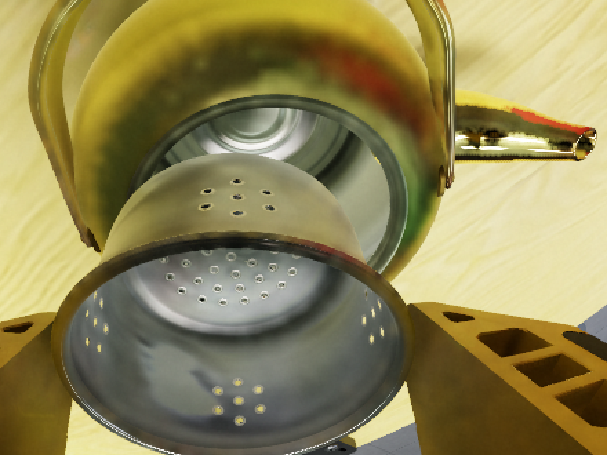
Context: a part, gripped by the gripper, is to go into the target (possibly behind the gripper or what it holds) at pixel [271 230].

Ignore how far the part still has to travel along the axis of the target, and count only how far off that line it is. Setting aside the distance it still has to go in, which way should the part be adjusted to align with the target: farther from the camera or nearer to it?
Nearer
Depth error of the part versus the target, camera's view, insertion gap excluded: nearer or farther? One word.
farther
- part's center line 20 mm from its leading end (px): (233, 307)
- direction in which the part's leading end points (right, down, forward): [-0.05, -0.48, 0.88]
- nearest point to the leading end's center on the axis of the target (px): (273, 242)
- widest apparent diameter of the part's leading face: 220 px
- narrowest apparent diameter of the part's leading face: 176 px
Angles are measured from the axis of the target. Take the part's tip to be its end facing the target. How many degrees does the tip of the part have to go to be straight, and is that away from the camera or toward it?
3.7°, toward the camera
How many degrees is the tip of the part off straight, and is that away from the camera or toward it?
3.7°, away from the camera
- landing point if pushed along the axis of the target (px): (232, 243)
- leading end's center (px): (232, 255)
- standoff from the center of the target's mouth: 5 mm
